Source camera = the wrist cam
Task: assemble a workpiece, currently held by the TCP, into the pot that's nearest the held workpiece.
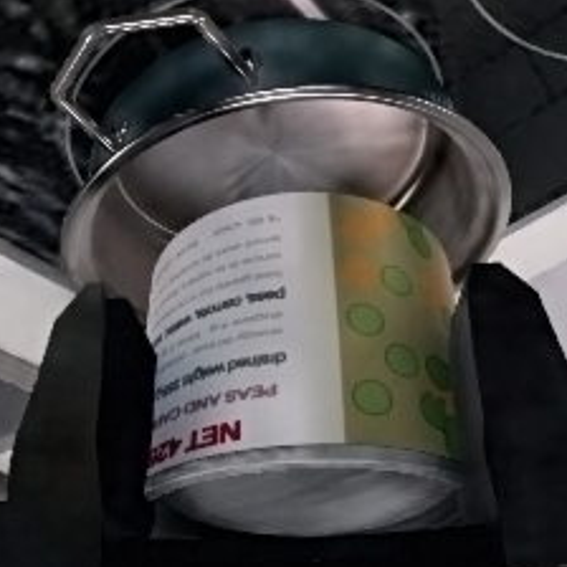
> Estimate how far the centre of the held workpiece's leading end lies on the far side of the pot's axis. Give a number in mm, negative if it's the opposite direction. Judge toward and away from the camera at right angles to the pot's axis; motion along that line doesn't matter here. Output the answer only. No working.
5.0
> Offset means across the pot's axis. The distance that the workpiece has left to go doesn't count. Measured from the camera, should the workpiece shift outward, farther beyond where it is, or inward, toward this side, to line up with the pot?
Inward
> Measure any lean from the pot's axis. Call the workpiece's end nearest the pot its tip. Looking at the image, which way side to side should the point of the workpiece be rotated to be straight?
Left
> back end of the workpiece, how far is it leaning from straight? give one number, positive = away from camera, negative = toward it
-5°
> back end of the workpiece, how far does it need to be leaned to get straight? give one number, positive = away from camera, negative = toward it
+5°
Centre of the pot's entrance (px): (291, 257)
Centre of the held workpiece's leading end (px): (301, 294)
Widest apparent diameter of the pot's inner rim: 424 px
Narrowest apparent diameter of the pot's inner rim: 248 px
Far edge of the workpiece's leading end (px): (312, 369)
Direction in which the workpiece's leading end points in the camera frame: [0.05, -0.65, 0.76]
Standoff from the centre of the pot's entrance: 6.6 mm
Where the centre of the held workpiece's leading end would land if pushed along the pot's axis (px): (297, 269)
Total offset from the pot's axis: 5.1 mm
